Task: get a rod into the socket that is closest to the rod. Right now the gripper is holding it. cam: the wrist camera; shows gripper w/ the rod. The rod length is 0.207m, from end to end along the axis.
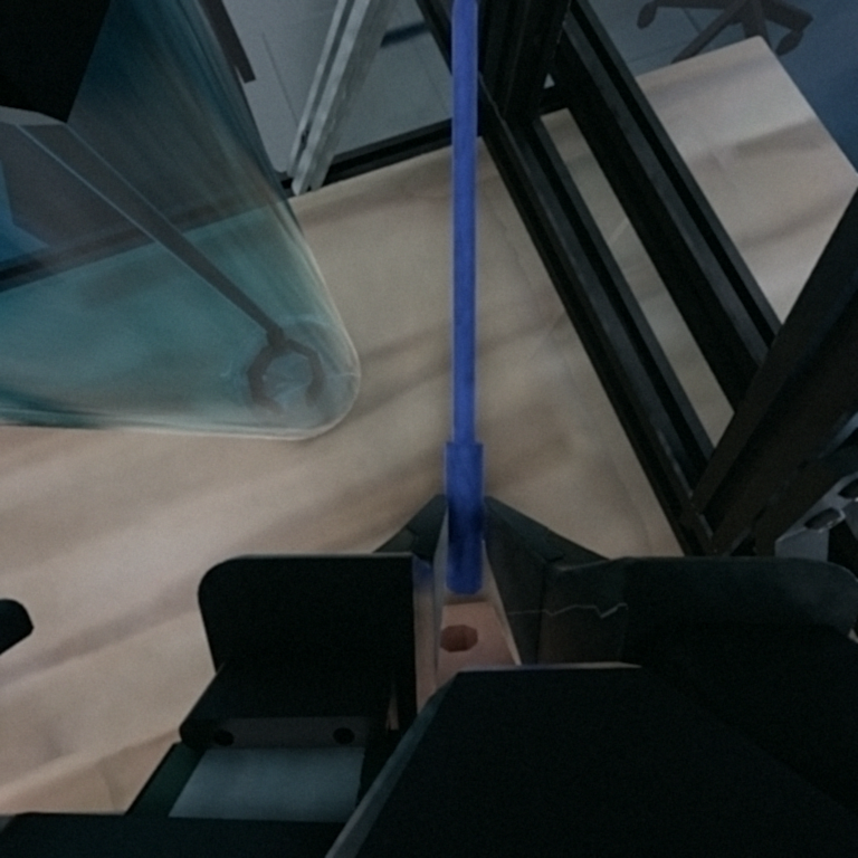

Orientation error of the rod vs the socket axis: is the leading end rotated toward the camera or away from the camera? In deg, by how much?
11.3 deg away
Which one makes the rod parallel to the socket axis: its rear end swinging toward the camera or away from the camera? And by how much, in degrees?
11.3 deg away
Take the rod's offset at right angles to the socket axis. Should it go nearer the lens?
Yes
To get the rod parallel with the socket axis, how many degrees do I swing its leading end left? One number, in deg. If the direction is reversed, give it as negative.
-6.5
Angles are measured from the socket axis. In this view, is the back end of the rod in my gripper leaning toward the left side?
No
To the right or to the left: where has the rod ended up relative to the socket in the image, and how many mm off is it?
To the right, 5 mm
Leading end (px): [463, 583]
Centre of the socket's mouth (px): [457, 637]
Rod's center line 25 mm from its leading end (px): [463, 520]
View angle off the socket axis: 60.2 deg
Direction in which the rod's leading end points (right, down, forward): [0.01, 1.00, 0.06]
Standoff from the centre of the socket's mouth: 17 mm
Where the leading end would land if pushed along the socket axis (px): [469, 630]
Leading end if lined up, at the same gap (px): [451, 588]
